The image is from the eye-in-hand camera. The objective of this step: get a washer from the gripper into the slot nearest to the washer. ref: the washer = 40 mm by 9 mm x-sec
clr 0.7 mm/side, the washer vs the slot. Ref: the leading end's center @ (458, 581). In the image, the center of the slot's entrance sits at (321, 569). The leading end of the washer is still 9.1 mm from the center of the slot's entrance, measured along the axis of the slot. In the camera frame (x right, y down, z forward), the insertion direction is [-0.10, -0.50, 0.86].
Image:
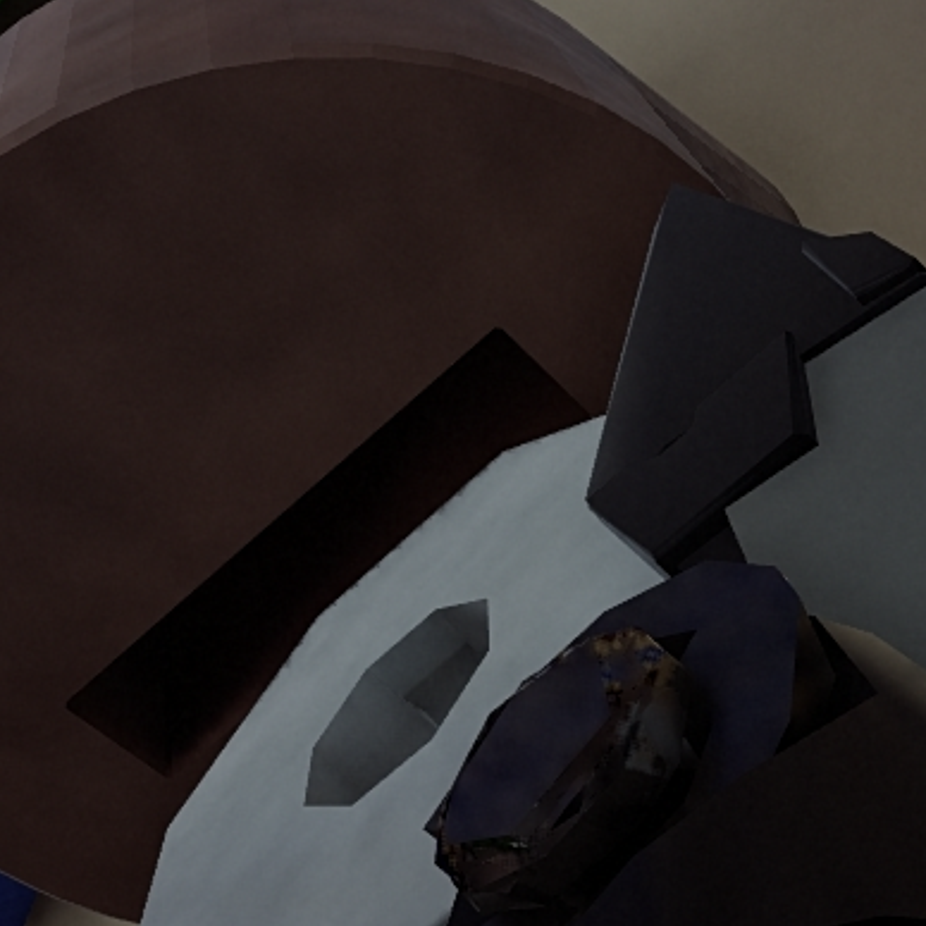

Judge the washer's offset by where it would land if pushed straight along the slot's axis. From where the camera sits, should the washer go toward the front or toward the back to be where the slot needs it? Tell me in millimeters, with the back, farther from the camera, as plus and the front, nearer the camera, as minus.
+3.2 mm

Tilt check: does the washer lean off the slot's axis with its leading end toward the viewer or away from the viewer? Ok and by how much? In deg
Away, 10 degrees

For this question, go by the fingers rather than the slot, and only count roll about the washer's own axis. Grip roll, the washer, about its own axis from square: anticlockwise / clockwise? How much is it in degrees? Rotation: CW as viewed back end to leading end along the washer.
Clockwise, 3 degrees

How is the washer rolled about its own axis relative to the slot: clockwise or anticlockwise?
Anticlockwise

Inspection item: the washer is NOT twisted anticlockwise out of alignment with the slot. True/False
False
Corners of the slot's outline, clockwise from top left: (62, 705), (498, 324), (599, 423), (169, 780)
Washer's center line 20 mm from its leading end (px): (458, 756)
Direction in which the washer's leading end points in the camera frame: [0.07, -0.38, 0.92]
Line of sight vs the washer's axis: 27 degrees
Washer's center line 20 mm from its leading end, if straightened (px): (519, 798)
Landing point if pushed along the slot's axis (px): (437, 505)
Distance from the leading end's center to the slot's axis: 9.2 mm
